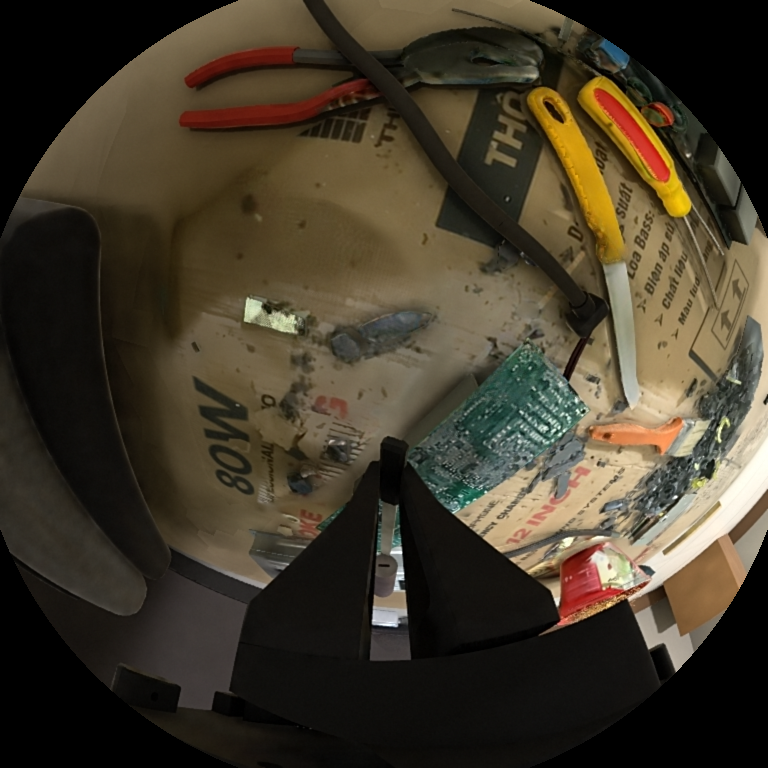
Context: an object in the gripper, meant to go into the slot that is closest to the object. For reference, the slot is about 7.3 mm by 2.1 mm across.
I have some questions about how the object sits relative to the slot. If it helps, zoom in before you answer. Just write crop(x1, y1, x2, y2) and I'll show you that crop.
crop(330, 510, 430, 610)
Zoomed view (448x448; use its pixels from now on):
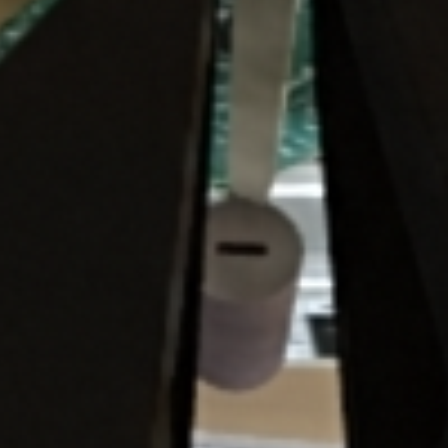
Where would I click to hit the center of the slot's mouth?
x=242, y=249
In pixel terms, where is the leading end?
x=248, y=197
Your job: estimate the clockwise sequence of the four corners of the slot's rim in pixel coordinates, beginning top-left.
x=217, y=241, x=268, y=244, x=267, y=257, x=216, y=254
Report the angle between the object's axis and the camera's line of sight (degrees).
19°
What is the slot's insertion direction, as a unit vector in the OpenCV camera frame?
[-0.02, 0.85, 0.52]
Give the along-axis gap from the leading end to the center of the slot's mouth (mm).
3.0 mm
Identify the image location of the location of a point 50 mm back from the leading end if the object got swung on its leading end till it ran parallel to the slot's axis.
x=260, y=22
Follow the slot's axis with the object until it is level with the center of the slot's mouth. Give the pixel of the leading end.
x=247, y=205
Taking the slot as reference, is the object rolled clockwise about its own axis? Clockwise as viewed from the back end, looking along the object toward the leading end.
Yes
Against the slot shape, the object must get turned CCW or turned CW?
CCW
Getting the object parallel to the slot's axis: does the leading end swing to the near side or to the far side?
Near side
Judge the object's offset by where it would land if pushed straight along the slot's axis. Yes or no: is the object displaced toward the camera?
No
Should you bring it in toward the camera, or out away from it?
In toward the camera
